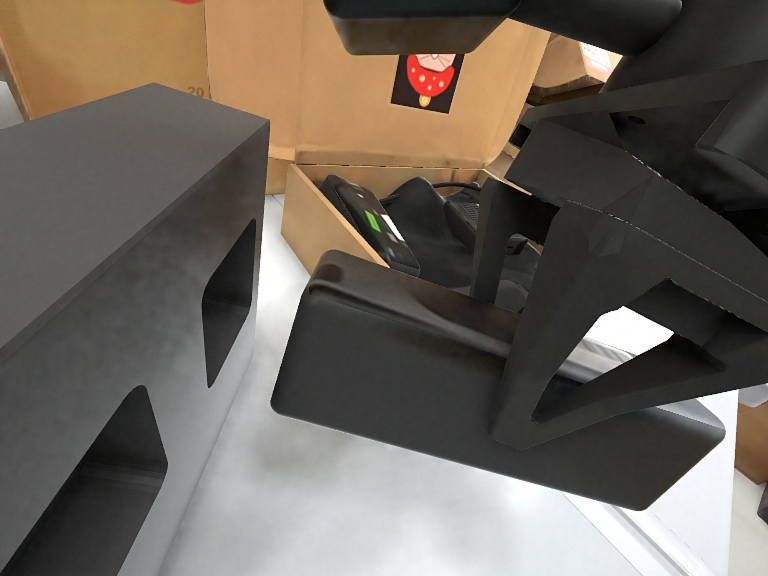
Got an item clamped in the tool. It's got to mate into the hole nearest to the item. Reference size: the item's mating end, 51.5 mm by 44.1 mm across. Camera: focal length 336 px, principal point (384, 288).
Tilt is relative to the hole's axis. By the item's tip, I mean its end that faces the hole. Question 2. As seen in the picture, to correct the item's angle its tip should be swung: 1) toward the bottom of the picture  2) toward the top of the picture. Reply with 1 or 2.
1
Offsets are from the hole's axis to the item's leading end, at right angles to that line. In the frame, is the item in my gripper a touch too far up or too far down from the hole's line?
down
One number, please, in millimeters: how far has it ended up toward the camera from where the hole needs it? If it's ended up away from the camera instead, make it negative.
+15.0 mm
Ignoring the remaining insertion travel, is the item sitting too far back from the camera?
No.
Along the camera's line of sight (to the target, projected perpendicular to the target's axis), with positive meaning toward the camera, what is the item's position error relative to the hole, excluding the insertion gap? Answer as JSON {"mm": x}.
{"mm": 15.0}
